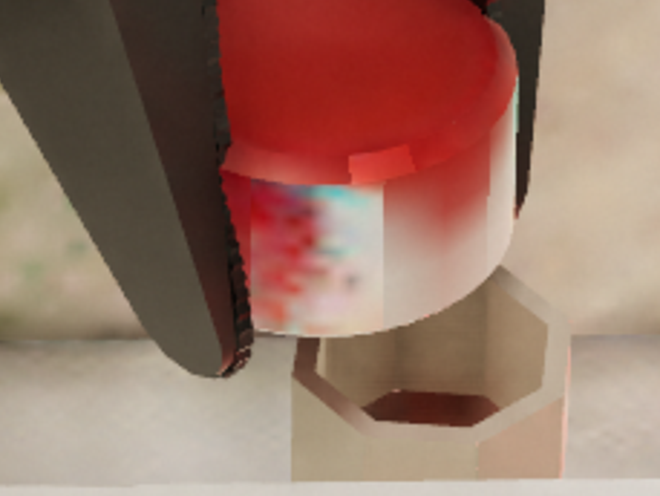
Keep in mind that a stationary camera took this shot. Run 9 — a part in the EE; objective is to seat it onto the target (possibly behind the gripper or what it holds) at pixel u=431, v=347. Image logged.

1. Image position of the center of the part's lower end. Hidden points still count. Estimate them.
(324, 225)
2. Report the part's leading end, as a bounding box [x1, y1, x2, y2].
[135, 114, 513, 343]
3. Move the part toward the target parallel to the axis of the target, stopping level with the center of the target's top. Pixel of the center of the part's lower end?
(323, 329)
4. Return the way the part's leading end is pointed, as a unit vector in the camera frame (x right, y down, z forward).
[-0.03, 0.82, 0.57]
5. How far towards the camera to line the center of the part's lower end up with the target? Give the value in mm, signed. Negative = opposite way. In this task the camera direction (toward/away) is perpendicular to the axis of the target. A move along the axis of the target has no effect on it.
1.6
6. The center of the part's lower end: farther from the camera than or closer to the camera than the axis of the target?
Farther
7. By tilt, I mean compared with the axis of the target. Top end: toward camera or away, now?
away
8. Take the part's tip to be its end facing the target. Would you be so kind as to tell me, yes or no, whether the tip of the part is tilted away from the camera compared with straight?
No
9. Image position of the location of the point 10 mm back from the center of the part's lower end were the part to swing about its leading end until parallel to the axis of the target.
(326, 98)
